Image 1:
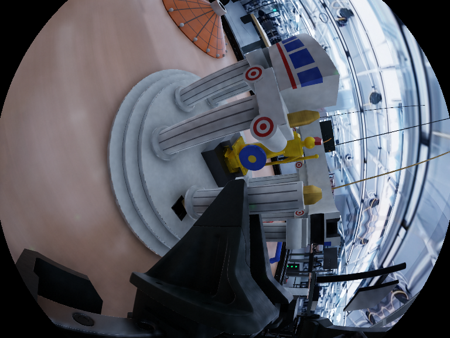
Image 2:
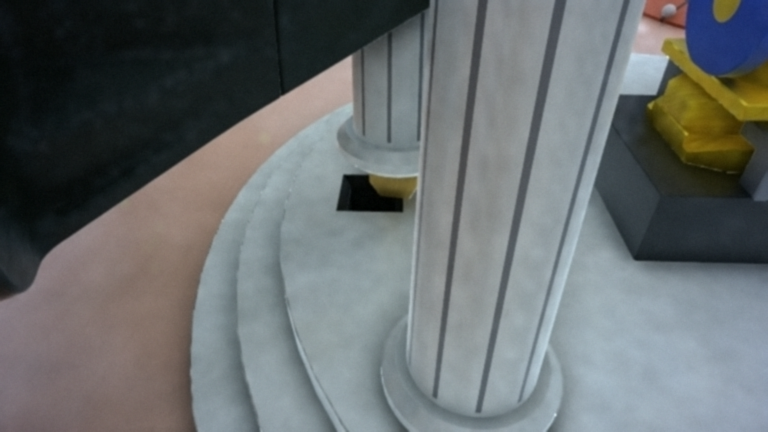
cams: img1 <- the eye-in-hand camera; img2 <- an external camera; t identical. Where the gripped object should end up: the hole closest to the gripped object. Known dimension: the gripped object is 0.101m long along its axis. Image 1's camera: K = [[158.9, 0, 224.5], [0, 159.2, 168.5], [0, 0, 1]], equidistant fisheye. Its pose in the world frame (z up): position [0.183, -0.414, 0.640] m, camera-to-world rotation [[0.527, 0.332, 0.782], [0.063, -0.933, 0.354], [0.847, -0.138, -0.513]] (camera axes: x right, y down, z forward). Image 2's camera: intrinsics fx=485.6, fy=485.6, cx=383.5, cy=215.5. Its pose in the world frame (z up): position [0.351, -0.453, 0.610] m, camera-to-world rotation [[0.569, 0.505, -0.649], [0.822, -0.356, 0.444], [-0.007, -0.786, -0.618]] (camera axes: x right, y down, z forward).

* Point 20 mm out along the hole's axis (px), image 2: (369, 116)
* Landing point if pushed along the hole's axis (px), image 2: (397, 191)
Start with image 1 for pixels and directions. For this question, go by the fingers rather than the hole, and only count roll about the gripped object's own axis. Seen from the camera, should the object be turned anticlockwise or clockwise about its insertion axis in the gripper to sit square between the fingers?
Anticlockwise
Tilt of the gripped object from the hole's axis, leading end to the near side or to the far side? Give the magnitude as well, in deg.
0.2 degrees to the far side
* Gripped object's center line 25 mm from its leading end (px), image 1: (209, 202)
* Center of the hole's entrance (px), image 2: (371, 192)
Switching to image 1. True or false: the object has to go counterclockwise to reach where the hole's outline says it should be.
True.
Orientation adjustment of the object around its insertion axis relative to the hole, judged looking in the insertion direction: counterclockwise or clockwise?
counterclockwise
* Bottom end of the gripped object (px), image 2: (397, 189)
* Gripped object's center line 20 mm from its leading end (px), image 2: (398, 112)
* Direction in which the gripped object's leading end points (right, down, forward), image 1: [-0.84, 0.14, 0.52]
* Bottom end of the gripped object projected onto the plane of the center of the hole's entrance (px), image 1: (185, 202)
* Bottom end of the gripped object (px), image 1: (185, 202)
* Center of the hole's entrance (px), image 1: (181, 208)
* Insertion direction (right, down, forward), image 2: [0.01, 0.79, 0.62]
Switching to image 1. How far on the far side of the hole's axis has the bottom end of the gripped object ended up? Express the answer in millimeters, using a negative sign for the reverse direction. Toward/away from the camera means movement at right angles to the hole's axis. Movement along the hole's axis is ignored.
4.1
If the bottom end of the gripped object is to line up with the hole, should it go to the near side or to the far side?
Near side
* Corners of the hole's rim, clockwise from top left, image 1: (181, 195), (190, 208), (181, 220), (171, 207)
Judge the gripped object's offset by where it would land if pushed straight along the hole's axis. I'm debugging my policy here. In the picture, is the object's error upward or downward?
Upward
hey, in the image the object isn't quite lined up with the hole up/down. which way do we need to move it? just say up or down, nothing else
down
